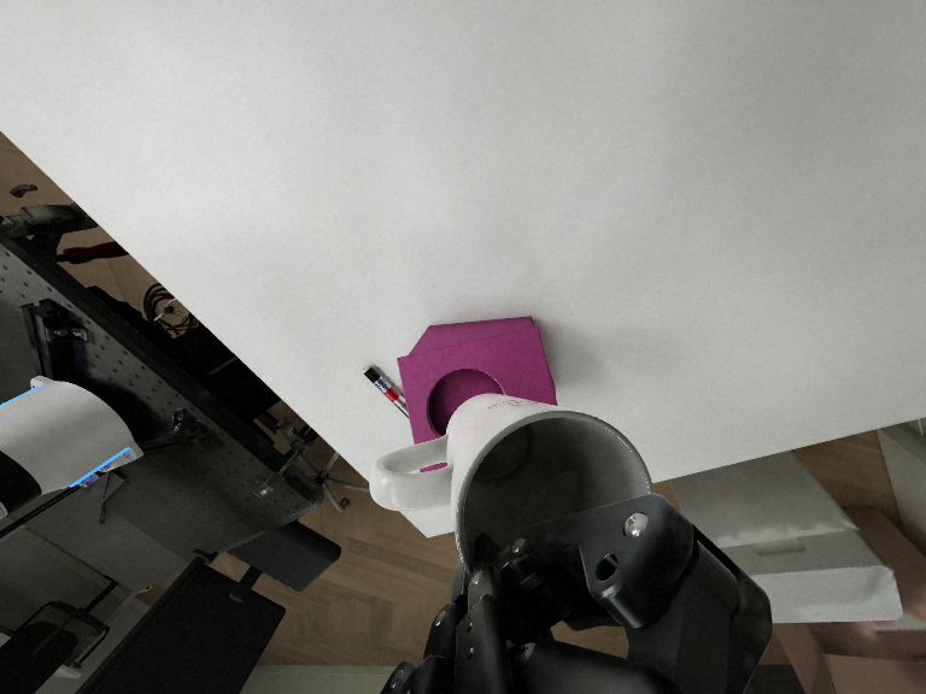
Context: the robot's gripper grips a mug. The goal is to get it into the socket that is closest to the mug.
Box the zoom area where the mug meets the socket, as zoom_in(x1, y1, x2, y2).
zoom_in(360, 330, 590, 560)
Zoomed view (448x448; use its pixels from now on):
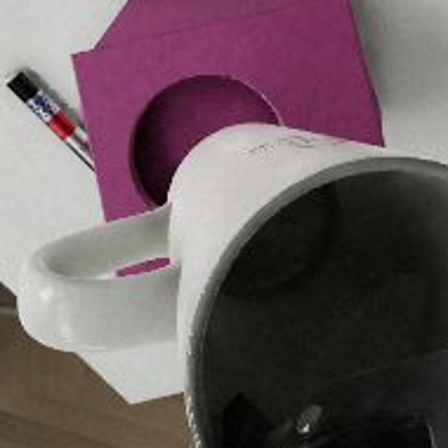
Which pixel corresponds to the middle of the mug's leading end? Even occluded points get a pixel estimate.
(252, 209)
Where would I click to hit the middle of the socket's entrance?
(208, 153)
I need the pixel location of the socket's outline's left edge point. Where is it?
(128, 153)
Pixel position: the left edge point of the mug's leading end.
(165, 212)
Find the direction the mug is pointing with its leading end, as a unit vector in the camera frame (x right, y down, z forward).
[-0.14, 0.03, 0.99]
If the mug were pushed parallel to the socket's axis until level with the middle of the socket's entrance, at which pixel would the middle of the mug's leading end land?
(248, 195)
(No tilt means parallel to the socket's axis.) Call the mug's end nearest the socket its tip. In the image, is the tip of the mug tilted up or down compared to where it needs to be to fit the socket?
up
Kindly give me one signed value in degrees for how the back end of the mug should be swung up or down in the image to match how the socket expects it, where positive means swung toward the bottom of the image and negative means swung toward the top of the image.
-2.9°
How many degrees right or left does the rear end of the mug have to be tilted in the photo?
9.2° left.
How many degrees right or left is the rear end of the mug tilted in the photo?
9.2° right.
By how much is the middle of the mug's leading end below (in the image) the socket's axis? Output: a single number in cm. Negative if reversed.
1.89
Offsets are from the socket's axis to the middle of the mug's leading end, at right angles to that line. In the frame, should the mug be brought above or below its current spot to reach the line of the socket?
Above
